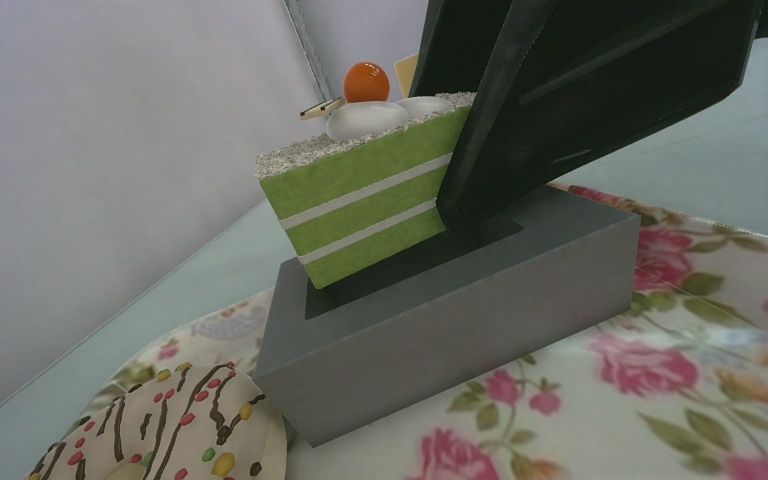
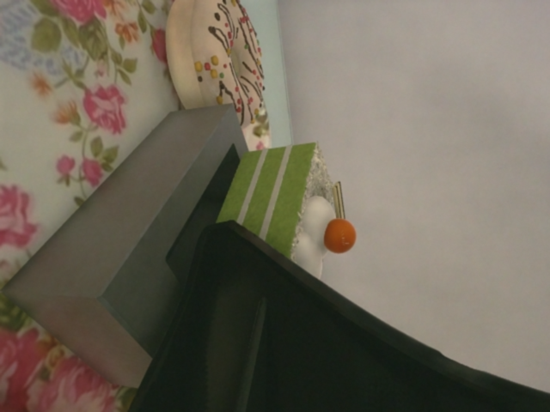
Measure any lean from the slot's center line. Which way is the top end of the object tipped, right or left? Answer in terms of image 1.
It's tipped right.
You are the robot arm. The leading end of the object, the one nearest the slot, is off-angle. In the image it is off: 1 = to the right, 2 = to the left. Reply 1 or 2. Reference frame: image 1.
2
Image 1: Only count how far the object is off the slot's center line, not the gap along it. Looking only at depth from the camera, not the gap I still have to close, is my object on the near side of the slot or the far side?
It's on the far side.
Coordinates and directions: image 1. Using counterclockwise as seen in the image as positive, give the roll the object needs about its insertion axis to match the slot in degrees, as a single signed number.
-10
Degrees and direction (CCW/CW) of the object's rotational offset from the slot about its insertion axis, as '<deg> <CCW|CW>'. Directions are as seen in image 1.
10 CCW
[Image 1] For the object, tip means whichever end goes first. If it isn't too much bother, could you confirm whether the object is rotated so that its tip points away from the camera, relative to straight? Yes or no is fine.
Yes
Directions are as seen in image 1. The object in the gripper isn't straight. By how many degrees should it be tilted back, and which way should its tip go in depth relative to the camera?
4°, tip toward the camera
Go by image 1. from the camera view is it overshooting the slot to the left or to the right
to the right
